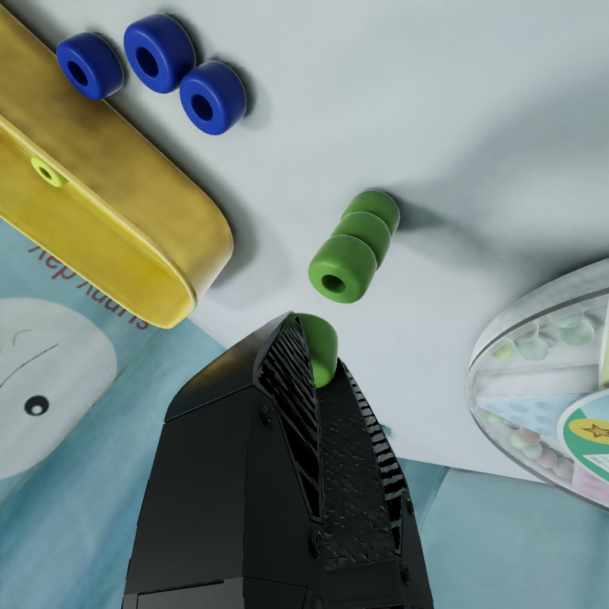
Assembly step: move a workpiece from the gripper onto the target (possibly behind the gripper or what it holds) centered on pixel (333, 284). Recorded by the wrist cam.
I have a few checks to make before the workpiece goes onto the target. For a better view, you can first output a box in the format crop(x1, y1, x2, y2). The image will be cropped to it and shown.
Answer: crop(240, 250, 380, 390)
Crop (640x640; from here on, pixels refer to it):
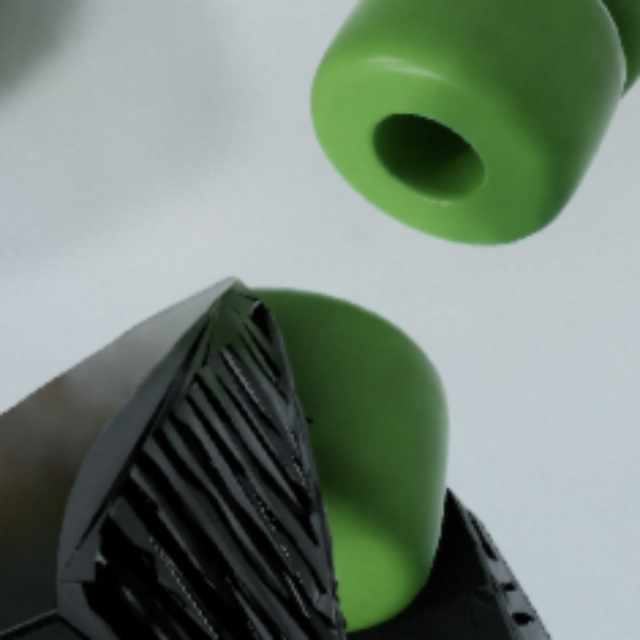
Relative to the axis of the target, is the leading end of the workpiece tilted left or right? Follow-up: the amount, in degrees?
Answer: left, 16°
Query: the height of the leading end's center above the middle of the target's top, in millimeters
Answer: 26.5 mm
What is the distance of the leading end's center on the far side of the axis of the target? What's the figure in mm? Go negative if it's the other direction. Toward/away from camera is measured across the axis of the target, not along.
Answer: 0.5
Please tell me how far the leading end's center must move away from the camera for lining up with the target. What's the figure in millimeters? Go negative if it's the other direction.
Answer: -0.5
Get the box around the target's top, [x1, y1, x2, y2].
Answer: [306, 58, 554, 252]
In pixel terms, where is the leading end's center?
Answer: (294, 372)
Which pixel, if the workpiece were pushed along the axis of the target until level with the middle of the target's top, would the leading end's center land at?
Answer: (419, 159)
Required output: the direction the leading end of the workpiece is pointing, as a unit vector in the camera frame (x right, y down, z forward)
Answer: [0.15, -0.76, 0.63]
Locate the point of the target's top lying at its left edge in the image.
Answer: (309, 92)
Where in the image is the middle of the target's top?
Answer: (427, 160)
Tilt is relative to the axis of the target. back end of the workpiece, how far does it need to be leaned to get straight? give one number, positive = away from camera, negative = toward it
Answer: +10°
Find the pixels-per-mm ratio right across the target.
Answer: 10.4
